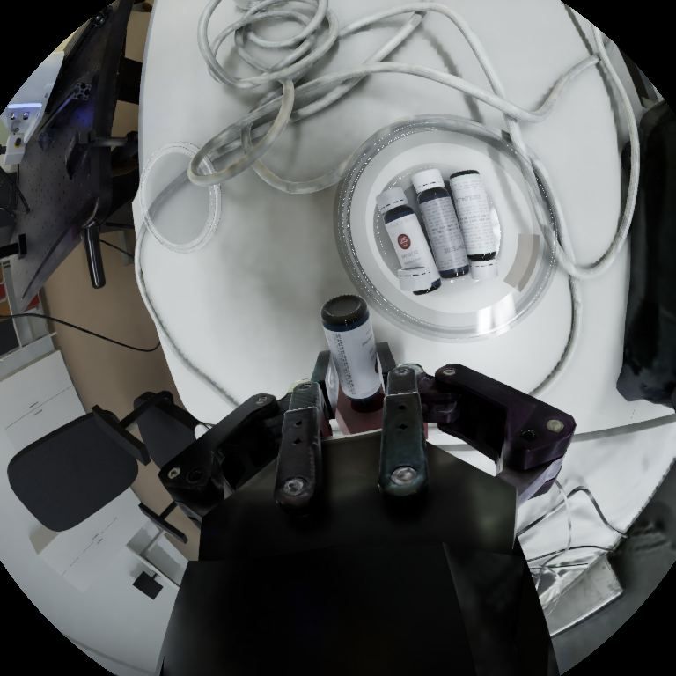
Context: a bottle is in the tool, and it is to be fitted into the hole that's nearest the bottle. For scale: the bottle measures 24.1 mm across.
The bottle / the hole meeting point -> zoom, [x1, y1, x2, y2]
[280, 270, 460, 450]
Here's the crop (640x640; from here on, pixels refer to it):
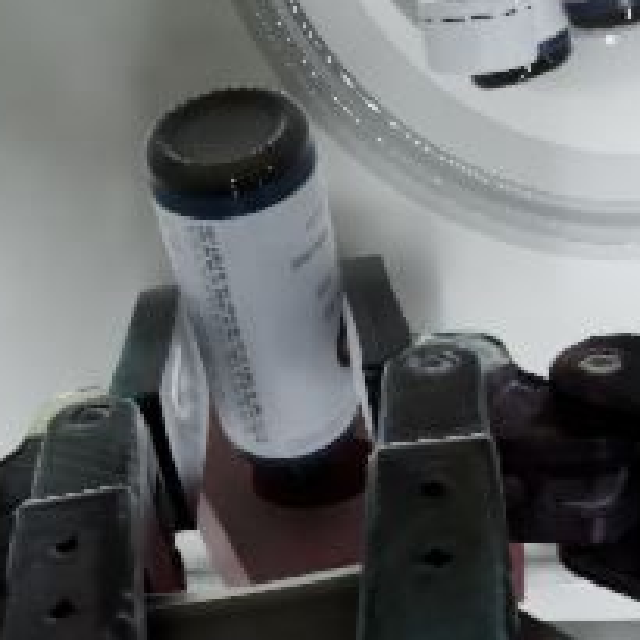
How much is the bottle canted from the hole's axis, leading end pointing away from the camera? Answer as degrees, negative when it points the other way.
20
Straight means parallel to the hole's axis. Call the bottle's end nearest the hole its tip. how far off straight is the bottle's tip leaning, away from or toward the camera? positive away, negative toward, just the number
+20°
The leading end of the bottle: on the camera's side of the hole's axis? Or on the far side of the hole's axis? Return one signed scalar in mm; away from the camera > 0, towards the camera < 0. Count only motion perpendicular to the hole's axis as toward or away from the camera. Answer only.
-0.5
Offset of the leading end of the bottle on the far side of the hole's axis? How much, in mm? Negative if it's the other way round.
-0.5
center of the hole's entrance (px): (317, 470)
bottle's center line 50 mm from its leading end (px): (250, 240)
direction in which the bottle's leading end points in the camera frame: [0.21, 0.76, 0.61]
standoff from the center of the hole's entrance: 4.7 mm
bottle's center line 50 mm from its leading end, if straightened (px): (251, 188)
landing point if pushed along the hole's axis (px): (303, 473)
